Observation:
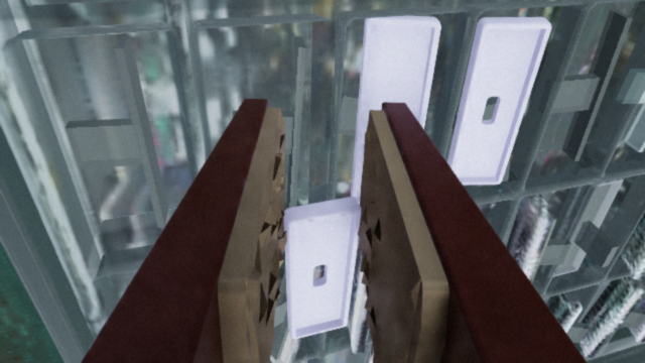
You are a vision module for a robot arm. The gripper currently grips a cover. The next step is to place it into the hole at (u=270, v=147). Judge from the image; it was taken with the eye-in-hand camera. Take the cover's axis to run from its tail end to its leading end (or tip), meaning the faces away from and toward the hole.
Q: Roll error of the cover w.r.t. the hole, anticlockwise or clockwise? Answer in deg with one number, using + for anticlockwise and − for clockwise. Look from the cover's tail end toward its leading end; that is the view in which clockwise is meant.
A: +2
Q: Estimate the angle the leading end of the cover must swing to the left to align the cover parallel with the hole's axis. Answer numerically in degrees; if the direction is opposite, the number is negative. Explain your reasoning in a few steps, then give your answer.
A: Leading end at [317, 268]
10 mm back along its center line: [333, 316]
If it were straight, that would be at [334, 312]
The difference has a component of 3.0 px to the left
At about 6.01 px/mm, that's 3.0 / 6.01 = 0.5 mm
Its tail end leans asin(0.5 / 10) = 3° that way, so its leading end points to the right
Answer: +3
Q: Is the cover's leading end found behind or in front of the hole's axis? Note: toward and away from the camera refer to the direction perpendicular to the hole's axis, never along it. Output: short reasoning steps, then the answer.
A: Leading end at [317, 268], hole at [270, 147]
Gap along the axis ≈ 9.9 mm
Pushed straight in, it lands at [303, 233]
Its miss has a component of 91.0 px away from the viewer
Scale that way ≈ 4.16 px/mm
Offset = 91.0 / 4.16 = 21.9 mm
Answer: behind
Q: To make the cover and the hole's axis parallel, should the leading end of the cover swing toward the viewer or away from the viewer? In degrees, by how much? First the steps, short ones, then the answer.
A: If it were straight, the cover would be seen about 50° from end-on
It's seen about 56° from end-on
Its tail end leans 56 - 50 = 6° away from the viewer, so its leading end points toward the viewer
Answer: 6° away
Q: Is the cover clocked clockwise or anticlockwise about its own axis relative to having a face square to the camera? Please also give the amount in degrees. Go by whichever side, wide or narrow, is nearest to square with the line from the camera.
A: 12° clockwise
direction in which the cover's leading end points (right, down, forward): [-0.27, -0.67, 0.69]
